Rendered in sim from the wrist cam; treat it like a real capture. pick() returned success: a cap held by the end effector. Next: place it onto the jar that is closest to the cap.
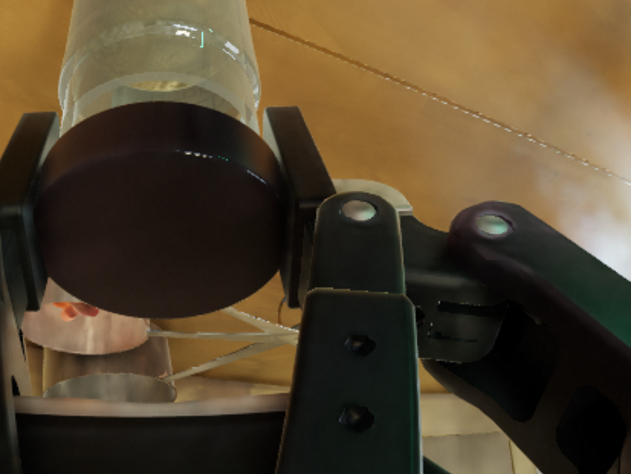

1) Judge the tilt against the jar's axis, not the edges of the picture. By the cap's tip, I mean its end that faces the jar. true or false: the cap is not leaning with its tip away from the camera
false
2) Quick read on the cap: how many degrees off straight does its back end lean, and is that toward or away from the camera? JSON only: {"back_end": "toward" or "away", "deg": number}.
{"back_end": "toward", "deg": 9}
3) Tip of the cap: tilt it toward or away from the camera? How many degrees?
Toward, 9°
